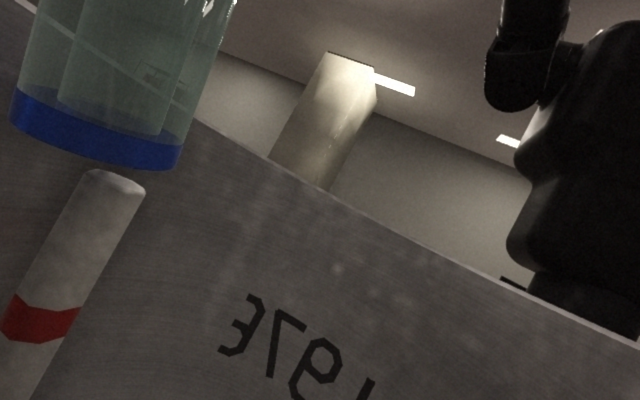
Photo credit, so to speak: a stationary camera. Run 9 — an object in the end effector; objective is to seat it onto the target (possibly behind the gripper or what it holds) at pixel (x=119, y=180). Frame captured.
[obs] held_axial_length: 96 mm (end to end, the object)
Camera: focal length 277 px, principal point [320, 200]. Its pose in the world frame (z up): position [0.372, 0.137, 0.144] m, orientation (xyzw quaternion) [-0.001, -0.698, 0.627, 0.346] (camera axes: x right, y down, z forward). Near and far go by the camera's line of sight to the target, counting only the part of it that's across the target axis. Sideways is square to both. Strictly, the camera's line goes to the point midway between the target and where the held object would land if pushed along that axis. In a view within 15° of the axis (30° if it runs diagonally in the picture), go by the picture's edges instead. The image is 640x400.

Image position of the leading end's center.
[104, 143]
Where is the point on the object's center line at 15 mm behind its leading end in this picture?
[126, 75]
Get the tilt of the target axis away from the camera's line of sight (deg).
78 deg
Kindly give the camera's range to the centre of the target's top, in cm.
8.0 cm
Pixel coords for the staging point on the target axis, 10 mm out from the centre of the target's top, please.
[141, 143]
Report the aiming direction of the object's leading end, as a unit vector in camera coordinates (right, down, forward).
[-0.42, 0.89, 0.16]
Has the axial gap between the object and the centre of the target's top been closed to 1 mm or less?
no
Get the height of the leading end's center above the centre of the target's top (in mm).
7 mm
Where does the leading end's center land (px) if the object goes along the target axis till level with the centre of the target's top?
[88, 171]
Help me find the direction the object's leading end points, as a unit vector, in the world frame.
[-0.14, -0.13, -0.98]
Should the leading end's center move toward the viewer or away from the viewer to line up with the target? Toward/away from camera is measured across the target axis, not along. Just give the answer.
away
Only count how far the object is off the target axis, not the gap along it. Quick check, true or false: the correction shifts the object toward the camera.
False
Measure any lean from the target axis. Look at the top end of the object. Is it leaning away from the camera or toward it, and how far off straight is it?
Toward the camera, 7 degrees
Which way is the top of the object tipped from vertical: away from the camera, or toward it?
toward
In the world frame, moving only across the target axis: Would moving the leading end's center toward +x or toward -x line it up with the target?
-x
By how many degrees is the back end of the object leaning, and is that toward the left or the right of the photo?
9°, toward the left.
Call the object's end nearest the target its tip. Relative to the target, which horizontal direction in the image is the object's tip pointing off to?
Right
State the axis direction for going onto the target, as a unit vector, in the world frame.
[0.00, 0.00, -1.00]
